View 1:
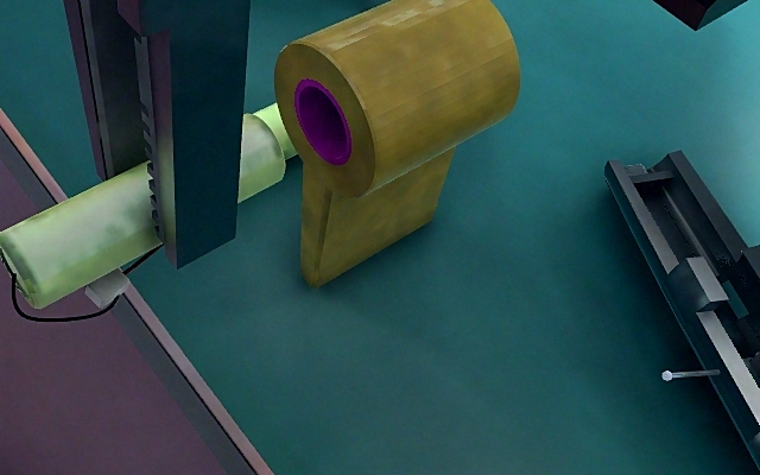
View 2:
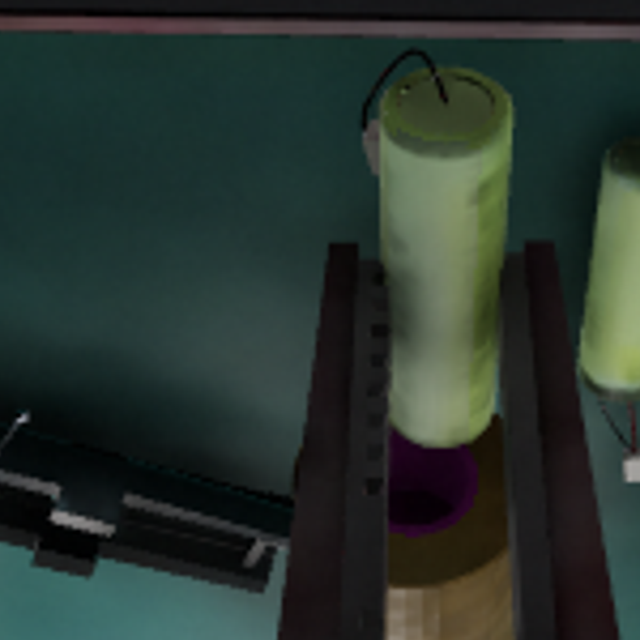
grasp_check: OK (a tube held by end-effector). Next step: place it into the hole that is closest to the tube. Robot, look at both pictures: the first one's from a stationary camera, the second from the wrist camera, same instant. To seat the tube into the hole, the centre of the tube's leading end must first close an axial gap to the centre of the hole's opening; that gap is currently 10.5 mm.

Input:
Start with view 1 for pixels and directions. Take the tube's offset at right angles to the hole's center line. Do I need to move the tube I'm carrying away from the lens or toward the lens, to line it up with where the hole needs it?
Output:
I need to move it toward the lens.
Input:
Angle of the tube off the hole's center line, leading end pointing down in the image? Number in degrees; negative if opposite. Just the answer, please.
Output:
-1
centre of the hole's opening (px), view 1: (322, 123)
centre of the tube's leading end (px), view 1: (266, 145)
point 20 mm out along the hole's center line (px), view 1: (236, 164)
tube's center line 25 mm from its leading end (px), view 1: (154, 203)
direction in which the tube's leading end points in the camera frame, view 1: [0.76, -0.46, 0.45]
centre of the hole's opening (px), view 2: (412, 476)
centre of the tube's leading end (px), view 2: (439, 408)
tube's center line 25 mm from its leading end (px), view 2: (442, 276)
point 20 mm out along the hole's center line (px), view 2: (413, 384)
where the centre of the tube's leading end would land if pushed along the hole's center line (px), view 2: (437, 454)
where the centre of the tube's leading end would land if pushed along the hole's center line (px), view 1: (310, 124)
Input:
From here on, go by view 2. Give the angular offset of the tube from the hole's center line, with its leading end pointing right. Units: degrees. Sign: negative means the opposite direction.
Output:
0
